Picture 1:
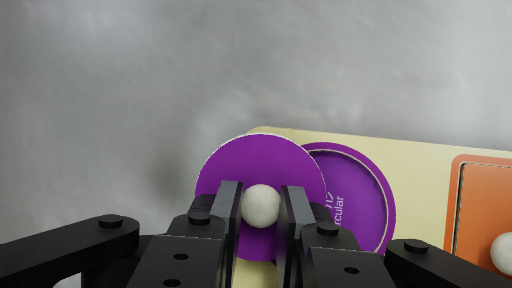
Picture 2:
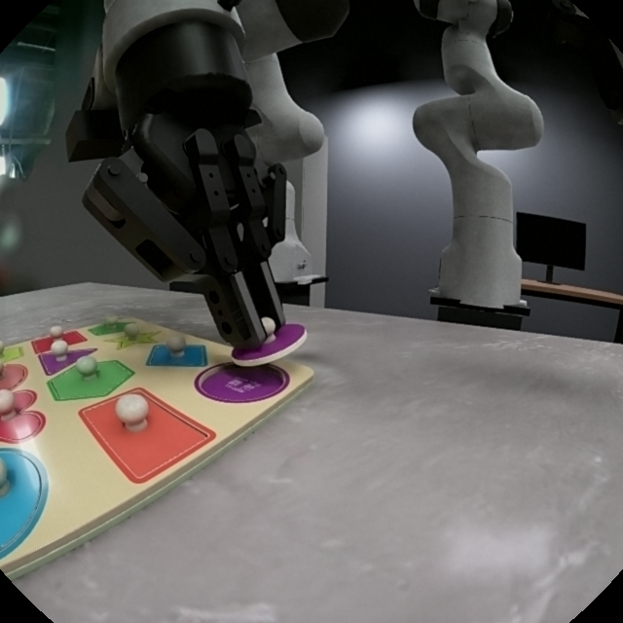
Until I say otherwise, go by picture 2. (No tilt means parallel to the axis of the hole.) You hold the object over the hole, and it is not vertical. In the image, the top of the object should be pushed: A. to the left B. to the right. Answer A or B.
B
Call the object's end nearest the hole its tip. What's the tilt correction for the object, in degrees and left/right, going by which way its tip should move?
18° left
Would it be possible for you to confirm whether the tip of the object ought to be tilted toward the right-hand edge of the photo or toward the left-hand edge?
It ought to be tilted toward the left-hand edge.
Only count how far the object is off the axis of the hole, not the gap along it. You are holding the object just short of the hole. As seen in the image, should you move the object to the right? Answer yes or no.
No
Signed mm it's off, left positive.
-15.4 mm
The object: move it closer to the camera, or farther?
Closer
